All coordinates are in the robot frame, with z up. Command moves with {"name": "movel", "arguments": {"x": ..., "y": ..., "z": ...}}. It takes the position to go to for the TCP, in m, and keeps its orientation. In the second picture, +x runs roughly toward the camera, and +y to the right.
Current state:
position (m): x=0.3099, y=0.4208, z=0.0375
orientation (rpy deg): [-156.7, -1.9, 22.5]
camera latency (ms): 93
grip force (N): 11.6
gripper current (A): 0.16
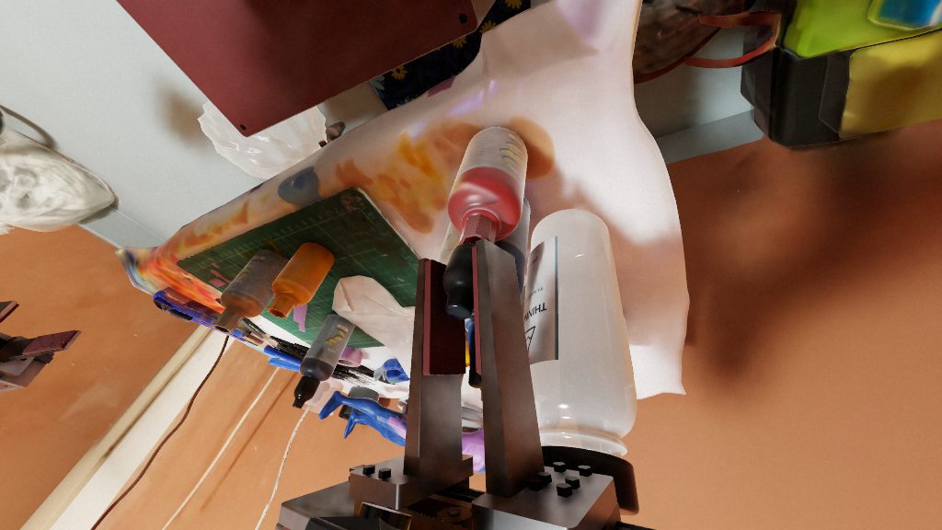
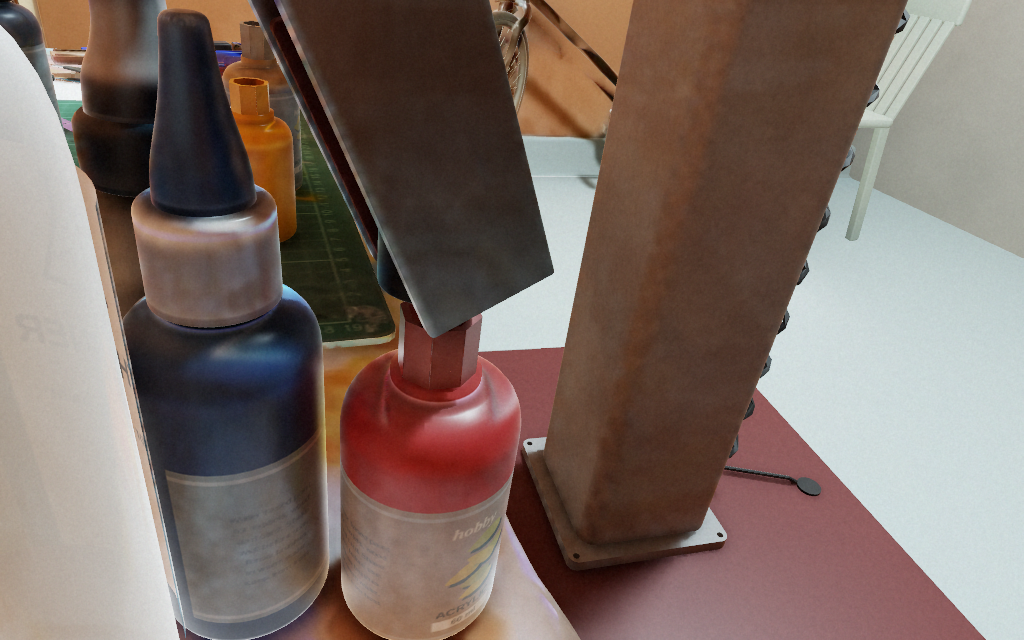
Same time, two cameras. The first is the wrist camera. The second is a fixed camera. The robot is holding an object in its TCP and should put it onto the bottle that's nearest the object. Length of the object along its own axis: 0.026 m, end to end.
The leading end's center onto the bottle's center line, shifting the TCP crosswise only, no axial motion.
{"name": "movel", "arguments": {"x": 0.3103, "y": 0.4226, "z": 0.0375}}
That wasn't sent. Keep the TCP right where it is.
{"name": "movel", "arguments": {"x": 0.3099, "y": 0.4208, "z": 0.0375}}
